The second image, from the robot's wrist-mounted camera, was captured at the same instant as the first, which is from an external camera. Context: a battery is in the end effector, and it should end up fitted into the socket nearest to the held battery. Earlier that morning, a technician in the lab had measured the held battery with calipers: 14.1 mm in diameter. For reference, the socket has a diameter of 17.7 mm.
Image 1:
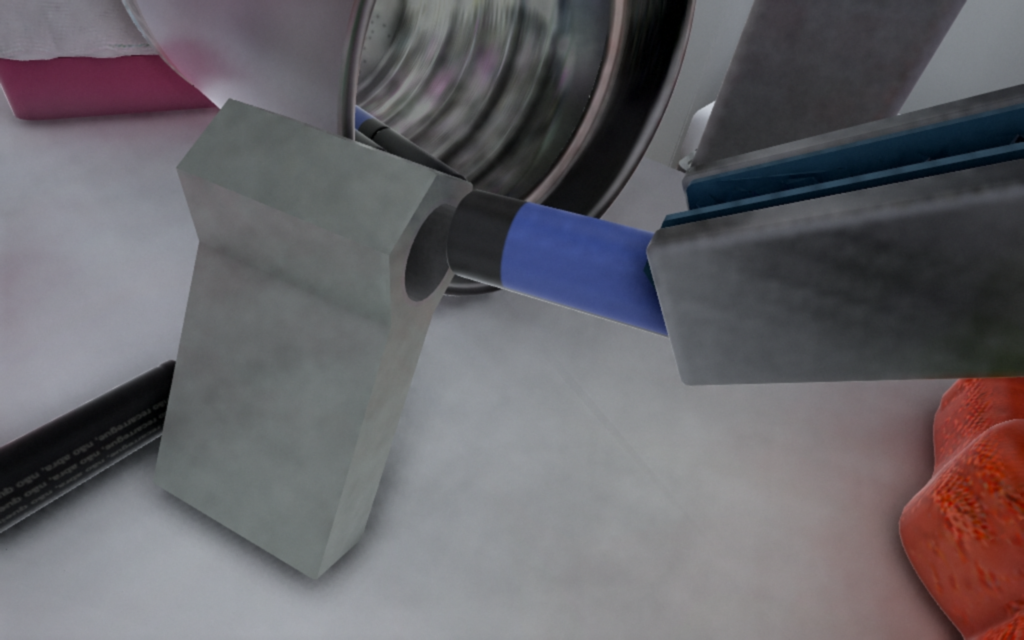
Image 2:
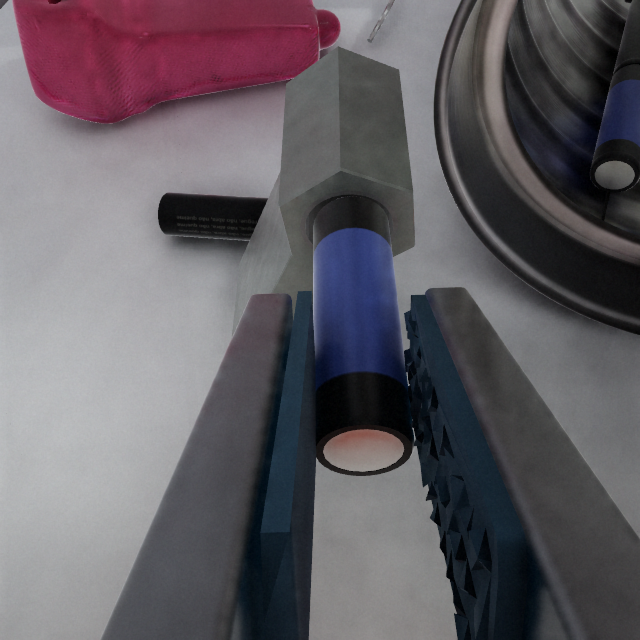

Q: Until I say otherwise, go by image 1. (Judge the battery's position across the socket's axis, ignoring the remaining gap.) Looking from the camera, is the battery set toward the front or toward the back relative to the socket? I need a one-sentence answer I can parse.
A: It is set toward the front.
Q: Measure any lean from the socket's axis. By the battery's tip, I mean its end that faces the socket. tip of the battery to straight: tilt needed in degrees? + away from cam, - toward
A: -2°
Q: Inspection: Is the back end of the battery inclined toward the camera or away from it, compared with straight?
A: The back end is inclined 2° toward the camera.
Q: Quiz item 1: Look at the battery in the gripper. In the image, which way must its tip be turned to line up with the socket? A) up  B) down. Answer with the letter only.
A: A
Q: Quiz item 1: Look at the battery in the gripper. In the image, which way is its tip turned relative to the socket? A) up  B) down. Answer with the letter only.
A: B
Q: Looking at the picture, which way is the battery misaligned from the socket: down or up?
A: Up
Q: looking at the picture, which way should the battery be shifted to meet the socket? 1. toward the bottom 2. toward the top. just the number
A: 1
